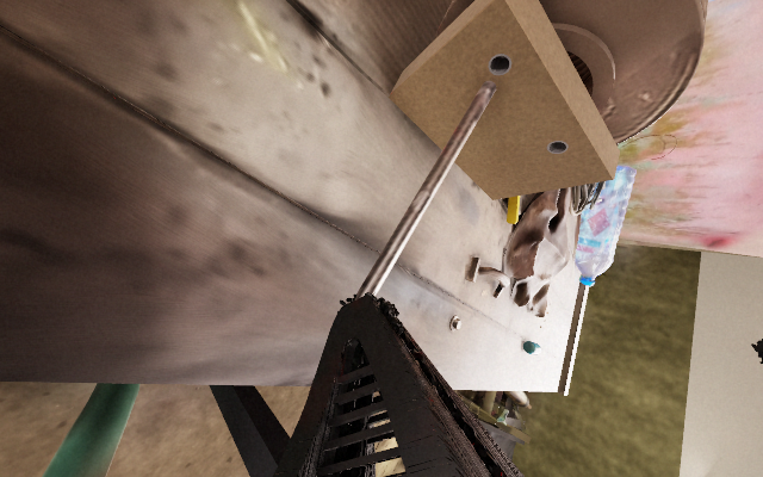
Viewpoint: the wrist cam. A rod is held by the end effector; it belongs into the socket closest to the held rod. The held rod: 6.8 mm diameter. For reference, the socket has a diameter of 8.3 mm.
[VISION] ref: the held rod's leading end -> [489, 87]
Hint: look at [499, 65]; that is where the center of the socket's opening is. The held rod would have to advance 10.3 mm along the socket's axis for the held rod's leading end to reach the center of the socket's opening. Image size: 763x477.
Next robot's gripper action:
Tilt the rod's rear end 6.9 degrees right and 3.2 degrees toward the camera, pivoting on its leading end. Shift the rod 0.6 mm right and 3.5 mm toward the camera. Then slide it straight in.
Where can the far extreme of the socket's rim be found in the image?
[496, 73]
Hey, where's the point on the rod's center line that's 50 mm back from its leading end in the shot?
[438, 173]
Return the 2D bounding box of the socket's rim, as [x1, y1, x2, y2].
[490, 56, 509, 73]
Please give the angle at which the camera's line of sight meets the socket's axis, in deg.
35.9 degrees
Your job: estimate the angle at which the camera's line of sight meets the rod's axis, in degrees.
43.1 degrees
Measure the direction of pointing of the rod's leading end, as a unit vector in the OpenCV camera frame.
[0.51, -0.84, 0.20]
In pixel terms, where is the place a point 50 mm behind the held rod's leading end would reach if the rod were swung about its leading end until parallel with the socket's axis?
[452, 175]
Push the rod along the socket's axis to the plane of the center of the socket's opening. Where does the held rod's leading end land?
[495, 71]
